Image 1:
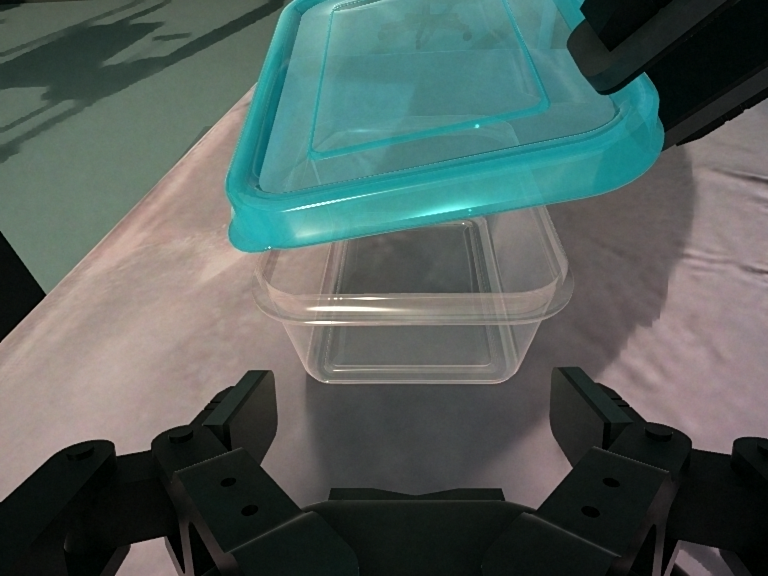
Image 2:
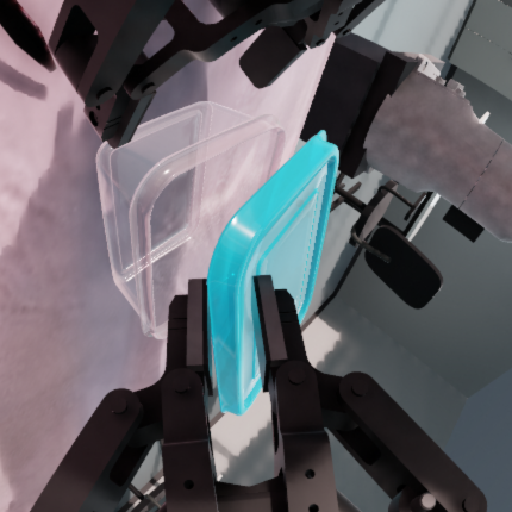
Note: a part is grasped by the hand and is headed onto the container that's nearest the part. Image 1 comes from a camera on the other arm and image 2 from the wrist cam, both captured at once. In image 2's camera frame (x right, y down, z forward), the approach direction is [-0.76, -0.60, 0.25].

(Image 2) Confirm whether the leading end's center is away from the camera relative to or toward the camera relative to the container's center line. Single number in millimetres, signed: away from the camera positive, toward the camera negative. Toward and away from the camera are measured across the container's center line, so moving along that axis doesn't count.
-5.8
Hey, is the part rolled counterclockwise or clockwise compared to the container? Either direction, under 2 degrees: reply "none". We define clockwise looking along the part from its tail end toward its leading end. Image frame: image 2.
none
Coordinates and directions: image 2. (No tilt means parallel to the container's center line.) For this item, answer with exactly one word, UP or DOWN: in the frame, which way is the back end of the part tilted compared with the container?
UP
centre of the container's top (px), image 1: (408, 182)
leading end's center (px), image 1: (418, 70)
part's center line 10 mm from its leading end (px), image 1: (413, 39)
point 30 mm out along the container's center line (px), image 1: (407, 106)
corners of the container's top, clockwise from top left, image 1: (310, 119), (508, 112), (585, 296), (239, 299)
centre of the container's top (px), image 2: (215, 242)
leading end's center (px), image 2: (270, 286)
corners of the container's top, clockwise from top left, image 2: (145, 189), (293, 116), (251, 269), (155, 349)
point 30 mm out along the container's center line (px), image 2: (255, 272)
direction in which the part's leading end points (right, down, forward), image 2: [-0.88, -0.38, 0.27]
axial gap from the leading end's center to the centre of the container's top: 43.1 mm
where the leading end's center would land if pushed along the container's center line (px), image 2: (211, 240)
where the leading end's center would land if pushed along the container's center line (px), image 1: (418, 187)
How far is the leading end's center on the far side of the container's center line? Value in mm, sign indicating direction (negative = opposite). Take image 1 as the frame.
-4.3
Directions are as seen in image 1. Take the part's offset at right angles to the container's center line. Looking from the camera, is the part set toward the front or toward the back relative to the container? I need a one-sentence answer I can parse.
It is set toward the front.
